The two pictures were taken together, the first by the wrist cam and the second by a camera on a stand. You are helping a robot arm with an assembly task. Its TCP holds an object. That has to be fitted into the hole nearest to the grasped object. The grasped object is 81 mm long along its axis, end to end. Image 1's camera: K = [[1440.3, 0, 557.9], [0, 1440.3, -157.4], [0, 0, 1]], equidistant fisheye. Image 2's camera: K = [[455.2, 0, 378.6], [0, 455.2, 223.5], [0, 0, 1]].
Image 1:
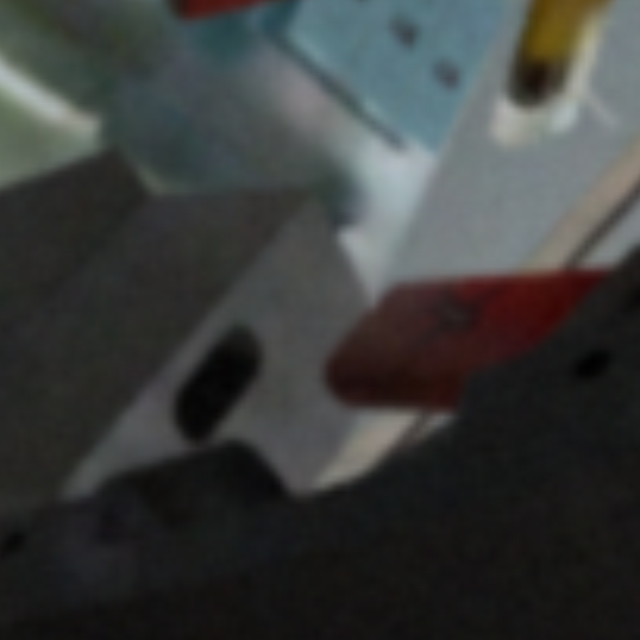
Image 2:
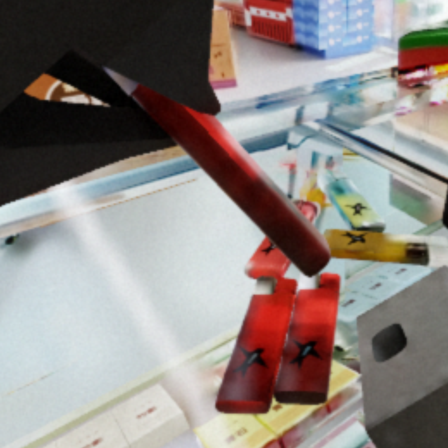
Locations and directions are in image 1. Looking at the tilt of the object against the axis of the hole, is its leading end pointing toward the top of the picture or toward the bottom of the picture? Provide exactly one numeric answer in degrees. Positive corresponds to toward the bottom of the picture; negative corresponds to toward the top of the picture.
0
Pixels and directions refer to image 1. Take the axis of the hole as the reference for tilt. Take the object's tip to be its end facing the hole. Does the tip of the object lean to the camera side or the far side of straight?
It leans to the far side, by 14°.
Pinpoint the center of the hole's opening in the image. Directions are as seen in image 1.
(218, 383)
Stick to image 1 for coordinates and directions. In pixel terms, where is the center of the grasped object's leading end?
(372, 343)
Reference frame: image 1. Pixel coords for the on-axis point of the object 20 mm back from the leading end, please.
(463, 343)
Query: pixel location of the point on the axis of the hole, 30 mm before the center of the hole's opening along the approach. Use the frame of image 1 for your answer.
(366, 391)
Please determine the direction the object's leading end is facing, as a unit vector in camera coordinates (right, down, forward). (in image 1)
[-0.73, 0.25, 0.64]
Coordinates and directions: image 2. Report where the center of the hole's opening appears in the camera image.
(388, 341)
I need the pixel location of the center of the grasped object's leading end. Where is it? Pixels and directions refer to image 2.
(319, 260)
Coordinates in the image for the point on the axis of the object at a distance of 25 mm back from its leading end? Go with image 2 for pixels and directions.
(261, 198)
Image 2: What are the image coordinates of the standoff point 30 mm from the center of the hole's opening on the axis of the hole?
(336, 257)
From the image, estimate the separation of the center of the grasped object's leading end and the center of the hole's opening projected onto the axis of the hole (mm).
31
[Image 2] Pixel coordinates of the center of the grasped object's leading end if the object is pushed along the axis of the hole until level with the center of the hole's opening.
(371, 345)
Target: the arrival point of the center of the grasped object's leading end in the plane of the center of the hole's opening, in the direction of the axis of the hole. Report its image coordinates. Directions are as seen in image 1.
(218, 339)
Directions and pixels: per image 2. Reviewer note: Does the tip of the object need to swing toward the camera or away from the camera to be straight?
The tip needs to swing 9° toward the camera.
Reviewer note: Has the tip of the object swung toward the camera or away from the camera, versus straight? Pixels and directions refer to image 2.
The tip has swung 9° away from the camera.
